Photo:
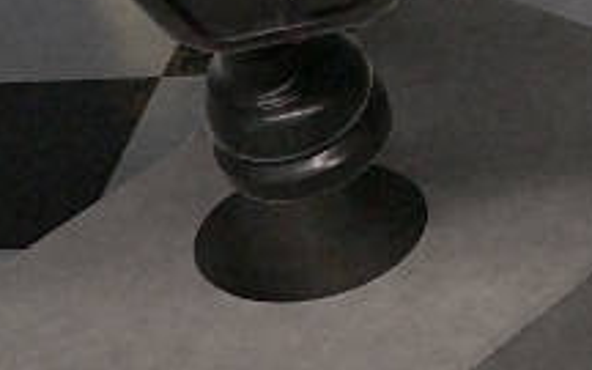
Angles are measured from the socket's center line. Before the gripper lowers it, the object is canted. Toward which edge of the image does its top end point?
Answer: Left

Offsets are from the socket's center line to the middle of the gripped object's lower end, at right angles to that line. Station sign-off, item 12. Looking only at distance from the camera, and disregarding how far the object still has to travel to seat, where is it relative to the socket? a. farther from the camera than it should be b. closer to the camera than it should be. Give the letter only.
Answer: b

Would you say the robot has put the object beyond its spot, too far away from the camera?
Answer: No

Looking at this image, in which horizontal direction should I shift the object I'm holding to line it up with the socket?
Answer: To the left.

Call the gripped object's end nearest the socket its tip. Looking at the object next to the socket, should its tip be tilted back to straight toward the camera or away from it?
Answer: Its tip should be tilted back toward the camera.

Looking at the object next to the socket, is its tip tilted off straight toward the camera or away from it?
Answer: Its tip is tilted off away from the camera.
